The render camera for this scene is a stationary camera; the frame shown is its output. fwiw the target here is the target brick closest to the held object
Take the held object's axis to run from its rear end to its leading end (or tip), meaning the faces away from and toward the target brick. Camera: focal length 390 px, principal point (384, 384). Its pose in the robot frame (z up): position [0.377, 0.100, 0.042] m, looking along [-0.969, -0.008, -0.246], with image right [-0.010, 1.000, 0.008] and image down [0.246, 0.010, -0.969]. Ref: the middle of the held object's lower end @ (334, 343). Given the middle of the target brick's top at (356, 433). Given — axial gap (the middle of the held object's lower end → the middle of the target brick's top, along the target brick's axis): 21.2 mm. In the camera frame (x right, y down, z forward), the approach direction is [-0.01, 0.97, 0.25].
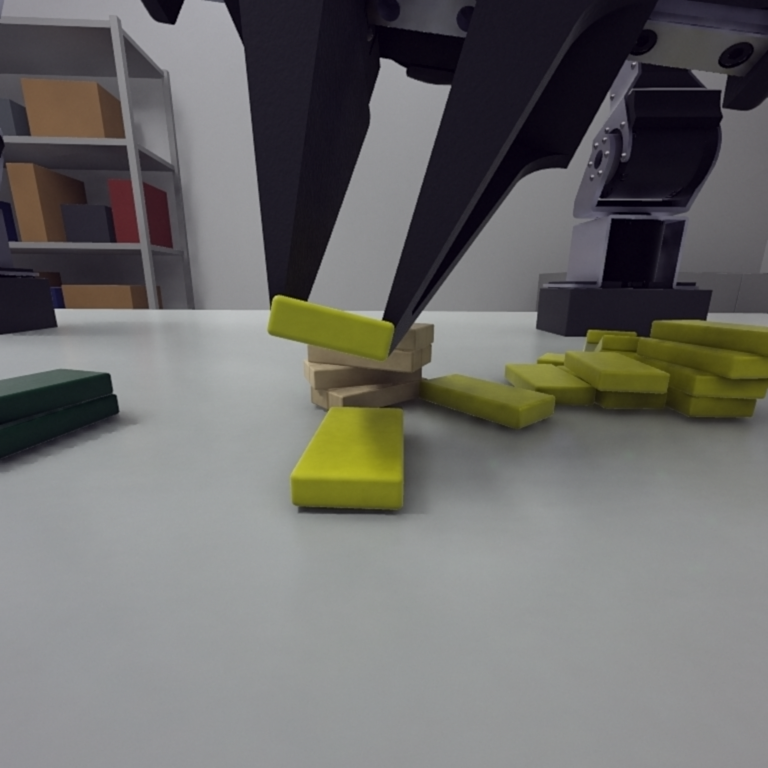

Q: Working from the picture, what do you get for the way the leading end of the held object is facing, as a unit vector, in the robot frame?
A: [0.11, -0.23, -0.97]
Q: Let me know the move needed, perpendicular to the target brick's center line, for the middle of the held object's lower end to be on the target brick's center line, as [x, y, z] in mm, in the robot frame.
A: [0.9, 4.9, 0.0]
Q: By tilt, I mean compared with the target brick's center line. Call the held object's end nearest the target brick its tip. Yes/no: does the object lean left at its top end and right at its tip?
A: no
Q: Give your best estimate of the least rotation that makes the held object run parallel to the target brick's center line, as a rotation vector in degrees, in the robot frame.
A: [13, 7, 0]
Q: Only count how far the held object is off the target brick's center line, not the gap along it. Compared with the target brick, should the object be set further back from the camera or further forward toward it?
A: Further forward
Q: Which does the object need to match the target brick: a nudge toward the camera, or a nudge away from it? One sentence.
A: It needs a nudge toward the camera.
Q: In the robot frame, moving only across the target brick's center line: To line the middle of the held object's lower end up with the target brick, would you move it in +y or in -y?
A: +y
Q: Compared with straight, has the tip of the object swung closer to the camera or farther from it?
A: closer
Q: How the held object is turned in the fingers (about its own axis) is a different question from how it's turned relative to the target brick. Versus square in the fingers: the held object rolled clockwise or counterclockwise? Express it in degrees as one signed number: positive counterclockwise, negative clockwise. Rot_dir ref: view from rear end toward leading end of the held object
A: 12
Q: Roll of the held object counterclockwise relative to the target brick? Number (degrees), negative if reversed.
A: 7
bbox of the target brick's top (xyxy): [283, 406, 404, 477]
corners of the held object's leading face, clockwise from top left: (264, 334), (301, 331), (376, 349), (386, 363)
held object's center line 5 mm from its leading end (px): (339, 321)
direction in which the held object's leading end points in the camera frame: [-0.24, 0.96, 0.13]
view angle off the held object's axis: 87°
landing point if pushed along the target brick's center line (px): (336, 432)
